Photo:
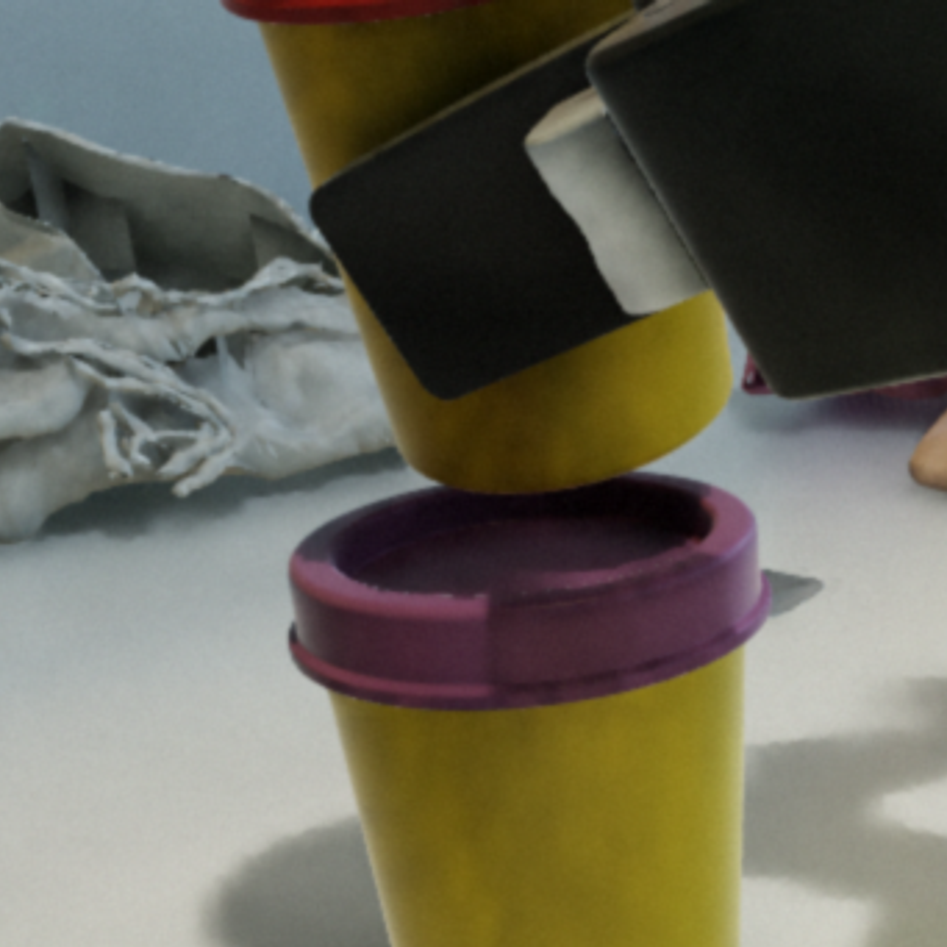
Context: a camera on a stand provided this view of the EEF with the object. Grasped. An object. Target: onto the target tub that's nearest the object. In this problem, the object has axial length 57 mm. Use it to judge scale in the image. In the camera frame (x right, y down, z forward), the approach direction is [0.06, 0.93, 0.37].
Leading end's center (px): (567, 413)
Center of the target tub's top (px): (524, 530)
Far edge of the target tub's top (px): (520, 469)
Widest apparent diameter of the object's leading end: 341 px
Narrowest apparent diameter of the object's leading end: 145 px
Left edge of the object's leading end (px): (399, 447)
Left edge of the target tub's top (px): (285, 553)
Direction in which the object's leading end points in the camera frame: [0.14, 0.82, 0.56]
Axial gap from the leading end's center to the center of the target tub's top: 8 mm
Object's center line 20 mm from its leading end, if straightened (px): (547, 222)
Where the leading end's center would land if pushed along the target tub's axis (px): (574, 489)
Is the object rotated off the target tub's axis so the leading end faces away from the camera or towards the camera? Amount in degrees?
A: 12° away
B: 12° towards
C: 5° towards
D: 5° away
A
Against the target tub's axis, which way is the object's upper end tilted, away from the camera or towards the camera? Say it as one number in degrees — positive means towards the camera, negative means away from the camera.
12
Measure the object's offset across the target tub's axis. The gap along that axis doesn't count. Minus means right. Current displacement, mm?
-6 mm
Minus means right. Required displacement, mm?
6 mm
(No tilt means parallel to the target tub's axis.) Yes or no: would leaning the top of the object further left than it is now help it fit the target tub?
no
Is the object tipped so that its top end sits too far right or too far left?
left
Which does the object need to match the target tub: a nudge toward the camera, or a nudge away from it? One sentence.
It needs a nudge toward the camera.
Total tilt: 14°
